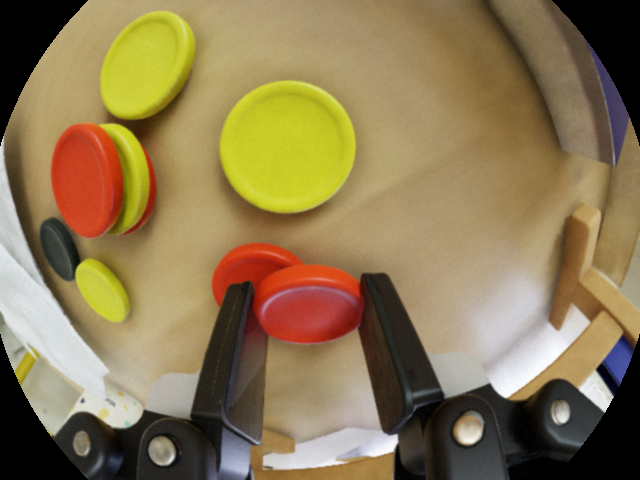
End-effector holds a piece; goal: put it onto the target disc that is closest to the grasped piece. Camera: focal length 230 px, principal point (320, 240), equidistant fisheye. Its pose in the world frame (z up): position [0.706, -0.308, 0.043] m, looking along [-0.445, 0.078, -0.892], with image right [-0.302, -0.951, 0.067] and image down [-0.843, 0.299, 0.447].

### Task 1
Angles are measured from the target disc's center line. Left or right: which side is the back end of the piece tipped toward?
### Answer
Right

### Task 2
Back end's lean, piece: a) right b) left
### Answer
a

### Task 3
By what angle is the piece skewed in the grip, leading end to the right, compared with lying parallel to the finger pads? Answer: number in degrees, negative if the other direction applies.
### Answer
0

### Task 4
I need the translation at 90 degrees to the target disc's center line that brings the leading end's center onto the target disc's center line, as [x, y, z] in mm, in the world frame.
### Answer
[4.3, 13.8, 0.0]

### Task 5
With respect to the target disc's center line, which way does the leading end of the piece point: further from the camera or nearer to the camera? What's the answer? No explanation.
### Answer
Nearer

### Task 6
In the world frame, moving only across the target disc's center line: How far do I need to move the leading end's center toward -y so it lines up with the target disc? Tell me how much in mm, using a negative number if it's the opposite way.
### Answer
-14

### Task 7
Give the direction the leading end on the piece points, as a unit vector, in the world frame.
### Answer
[0.18, -0.05, -0.98]

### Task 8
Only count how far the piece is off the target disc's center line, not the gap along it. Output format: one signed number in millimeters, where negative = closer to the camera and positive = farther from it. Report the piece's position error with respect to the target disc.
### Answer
-2

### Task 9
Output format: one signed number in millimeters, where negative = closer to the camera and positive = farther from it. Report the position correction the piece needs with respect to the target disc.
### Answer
2

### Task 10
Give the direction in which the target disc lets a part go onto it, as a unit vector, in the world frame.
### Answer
[0.00, 0.00, -1.00]
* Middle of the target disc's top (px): (260, 297)
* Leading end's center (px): (309, 303)
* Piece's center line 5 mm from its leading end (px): (309, 317)
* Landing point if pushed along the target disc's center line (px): (308, 296)
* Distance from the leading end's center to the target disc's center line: 14 mm
